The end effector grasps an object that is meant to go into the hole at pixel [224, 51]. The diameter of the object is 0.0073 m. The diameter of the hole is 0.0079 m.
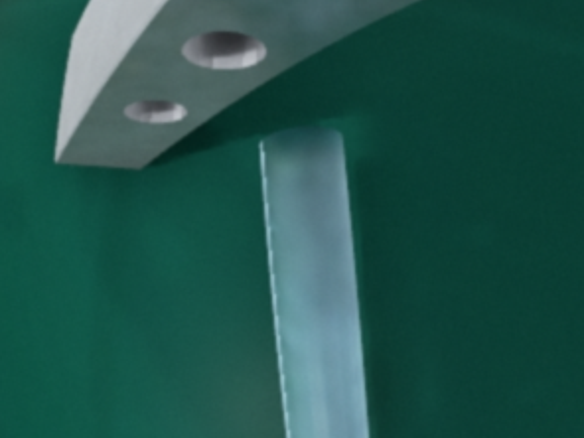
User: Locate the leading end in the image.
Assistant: x=301, y=140
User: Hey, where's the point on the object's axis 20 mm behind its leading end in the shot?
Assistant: x=320, y=361
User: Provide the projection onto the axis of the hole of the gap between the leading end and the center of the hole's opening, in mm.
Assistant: 9.5 mm
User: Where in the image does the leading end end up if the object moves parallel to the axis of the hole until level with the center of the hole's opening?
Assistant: x=304, y=50
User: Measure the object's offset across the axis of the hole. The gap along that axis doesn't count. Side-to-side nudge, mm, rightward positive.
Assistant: -7.6 mm
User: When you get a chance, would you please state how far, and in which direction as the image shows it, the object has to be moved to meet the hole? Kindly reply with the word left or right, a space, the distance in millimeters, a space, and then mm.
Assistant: left 7.6 mm
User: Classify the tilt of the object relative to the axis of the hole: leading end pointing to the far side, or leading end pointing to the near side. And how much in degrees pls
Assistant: Far side, 1°
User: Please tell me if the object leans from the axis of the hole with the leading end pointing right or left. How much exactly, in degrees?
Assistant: Left, 6°
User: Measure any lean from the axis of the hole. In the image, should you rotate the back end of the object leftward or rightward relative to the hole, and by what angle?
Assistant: Leftward, 6°
